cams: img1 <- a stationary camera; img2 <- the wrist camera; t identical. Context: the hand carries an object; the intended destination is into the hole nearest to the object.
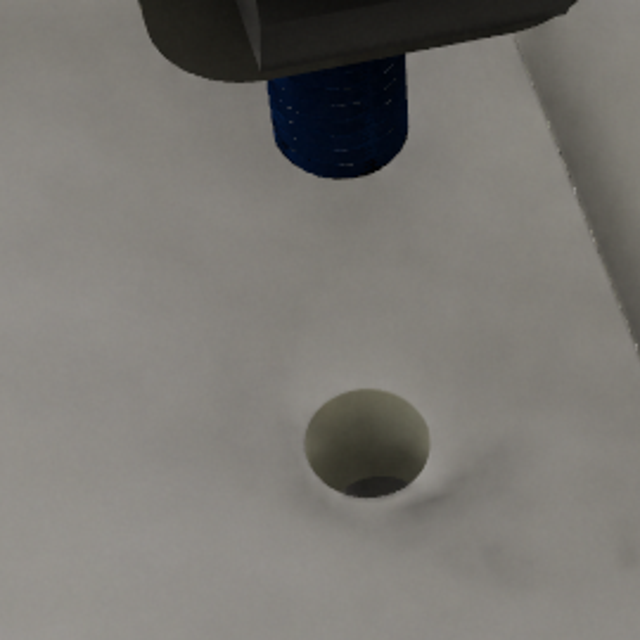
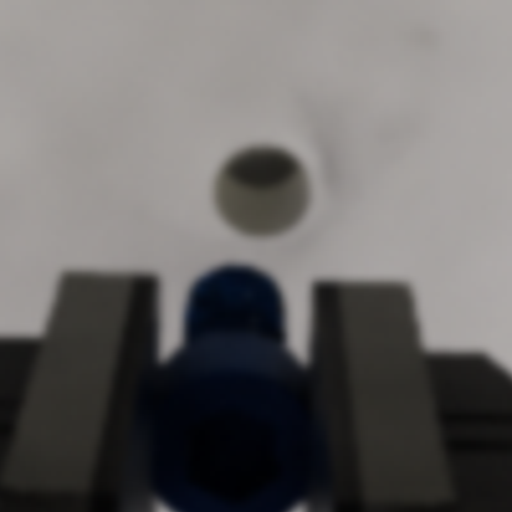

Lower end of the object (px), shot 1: (341, 126)
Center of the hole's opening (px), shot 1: (367, 442)
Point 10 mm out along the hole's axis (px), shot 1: (356, 369)
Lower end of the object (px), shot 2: (235, 308)
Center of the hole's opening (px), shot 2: (262, 192)
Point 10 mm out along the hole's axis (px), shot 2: (263, 230)
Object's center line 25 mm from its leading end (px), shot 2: (232, 437)
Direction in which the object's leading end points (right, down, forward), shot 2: [0.00, -0.29, 0.96]
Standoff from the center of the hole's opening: 32.0 mm
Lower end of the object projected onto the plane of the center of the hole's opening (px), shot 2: (234, 172)
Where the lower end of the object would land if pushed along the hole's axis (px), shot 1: (382, 405)
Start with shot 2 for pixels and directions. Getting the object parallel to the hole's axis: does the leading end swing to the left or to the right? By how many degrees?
0°
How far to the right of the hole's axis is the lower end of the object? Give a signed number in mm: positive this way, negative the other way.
-2.6
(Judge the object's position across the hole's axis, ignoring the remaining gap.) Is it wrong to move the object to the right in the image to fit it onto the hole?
No
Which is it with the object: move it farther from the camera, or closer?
Move it farther from the camera, 2.0 mm.
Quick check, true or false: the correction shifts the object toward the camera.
False
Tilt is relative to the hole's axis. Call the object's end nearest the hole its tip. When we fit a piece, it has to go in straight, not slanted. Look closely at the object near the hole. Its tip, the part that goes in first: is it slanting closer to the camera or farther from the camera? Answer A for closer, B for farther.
B
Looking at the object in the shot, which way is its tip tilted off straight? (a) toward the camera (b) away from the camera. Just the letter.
b
